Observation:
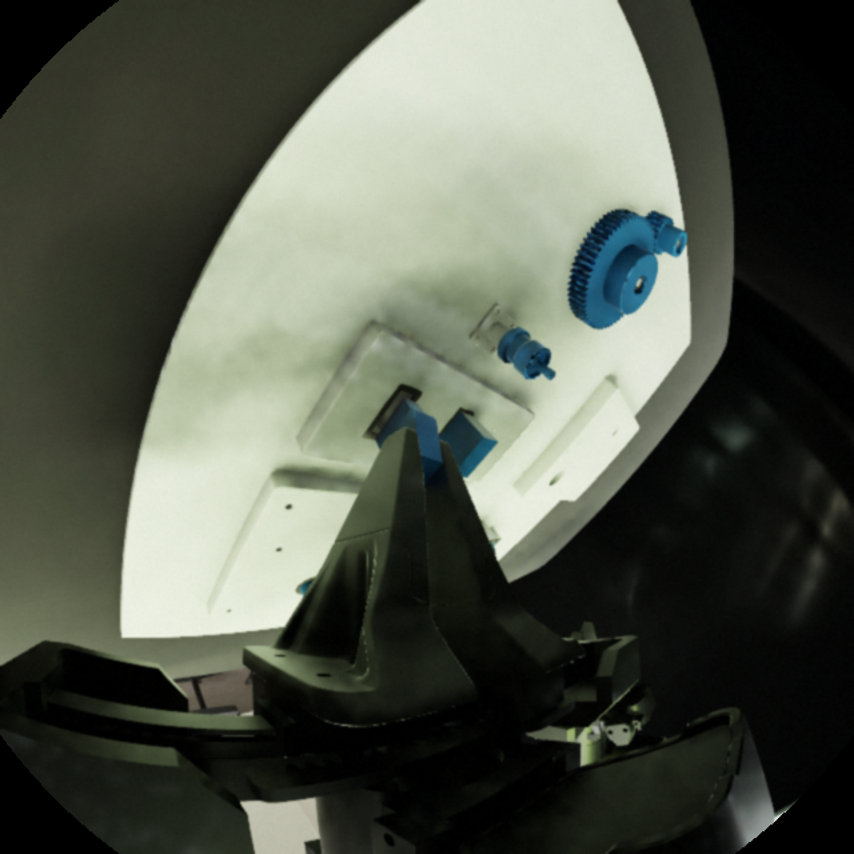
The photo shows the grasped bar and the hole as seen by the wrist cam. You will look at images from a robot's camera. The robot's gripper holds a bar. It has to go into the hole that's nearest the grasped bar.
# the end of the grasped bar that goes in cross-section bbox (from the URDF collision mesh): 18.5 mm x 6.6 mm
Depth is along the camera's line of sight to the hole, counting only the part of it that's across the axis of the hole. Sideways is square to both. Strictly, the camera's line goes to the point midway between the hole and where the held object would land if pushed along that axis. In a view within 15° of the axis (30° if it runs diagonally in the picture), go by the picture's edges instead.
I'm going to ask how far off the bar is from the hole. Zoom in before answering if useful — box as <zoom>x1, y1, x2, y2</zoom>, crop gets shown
<zoom>340, 360, 480, 500</zoom>
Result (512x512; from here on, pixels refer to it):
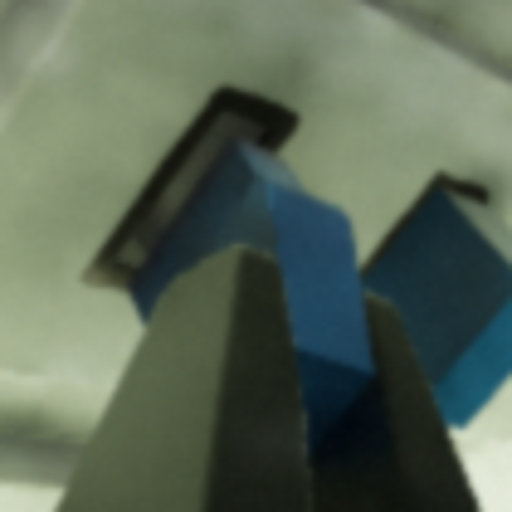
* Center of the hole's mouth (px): [191, 198]
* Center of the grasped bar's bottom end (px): [204, 223]
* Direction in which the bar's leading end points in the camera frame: [-0.36, -0.57, 0.74]
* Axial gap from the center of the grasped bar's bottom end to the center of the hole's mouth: 3.8 mm
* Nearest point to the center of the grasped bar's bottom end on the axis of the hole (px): [210, 222]
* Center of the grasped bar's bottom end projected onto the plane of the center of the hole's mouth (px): [186, 198]
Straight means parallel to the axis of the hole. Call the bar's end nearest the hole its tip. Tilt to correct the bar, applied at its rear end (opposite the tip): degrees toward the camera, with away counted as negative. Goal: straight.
-12°
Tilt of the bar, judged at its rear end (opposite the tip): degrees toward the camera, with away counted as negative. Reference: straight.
12°
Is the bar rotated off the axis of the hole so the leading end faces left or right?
Right
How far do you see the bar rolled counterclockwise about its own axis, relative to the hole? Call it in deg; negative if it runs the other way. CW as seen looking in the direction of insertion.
2
